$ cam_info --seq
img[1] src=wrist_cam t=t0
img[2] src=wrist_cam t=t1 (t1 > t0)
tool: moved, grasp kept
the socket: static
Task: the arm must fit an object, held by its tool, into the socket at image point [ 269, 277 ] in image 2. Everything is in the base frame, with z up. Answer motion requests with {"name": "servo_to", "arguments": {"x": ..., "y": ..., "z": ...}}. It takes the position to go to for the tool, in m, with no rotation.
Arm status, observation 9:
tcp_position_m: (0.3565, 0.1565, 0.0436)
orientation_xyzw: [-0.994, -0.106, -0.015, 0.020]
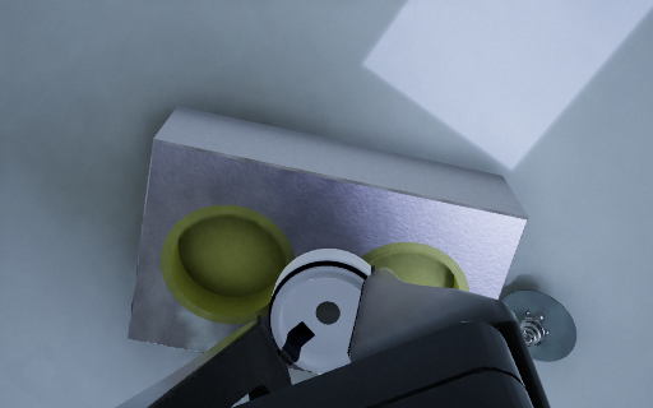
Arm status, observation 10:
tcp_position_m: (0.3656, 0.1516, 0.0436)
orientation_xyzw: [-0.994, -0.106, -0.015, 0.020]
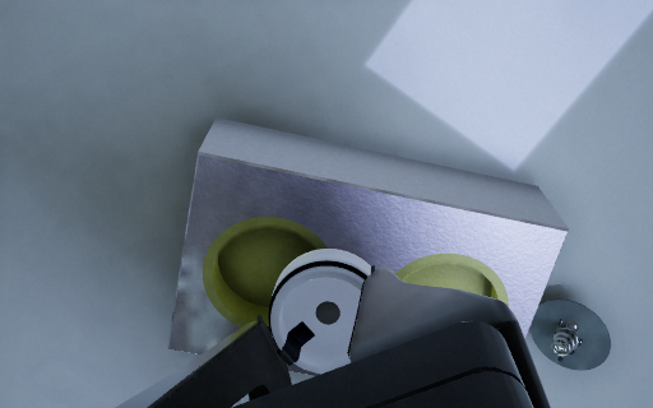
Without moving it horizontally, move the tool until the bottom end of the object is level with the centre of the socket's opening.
{"name": "servo_to", "arguments": {"x": 0.3656, "y": 0.1516, "z": 0.0382}}
